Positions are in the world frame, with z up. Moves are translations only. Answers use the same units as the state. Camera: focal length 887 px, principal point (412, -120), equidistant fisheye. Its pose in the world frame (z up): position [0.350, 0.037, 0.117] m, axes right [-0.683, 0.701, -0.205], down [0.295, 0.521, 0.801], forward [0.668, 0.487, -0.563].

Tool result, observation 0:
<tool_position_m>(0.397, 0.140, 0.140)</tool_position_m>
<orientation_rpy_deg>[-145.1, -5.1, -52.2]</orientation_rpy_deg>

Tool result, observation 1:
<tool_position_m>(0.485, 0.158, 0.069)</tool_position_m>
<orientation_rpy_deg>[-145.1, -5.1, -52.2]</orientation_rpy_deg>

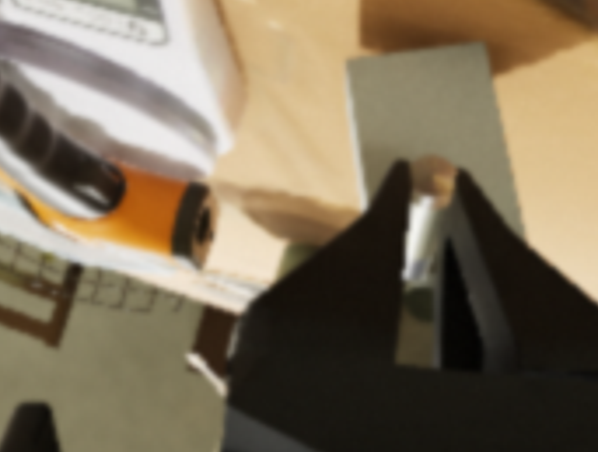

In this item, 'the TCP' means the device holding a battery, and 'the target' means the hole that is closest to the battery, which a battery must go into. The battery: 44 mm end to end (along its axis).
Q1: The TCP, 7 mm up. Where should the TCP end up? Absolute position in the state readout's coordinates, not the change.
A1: (0.485, 0.158, 0.076)
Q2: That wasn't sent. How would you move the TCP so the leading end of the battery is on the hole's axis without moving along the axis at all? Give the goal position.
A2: (0.480, 0.164, 0.071)
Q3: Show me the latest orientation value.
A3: [-145.1, -5.1, -52.2]
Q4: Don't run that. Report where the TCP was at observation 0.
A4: (0.397, 0.140, 0.140)
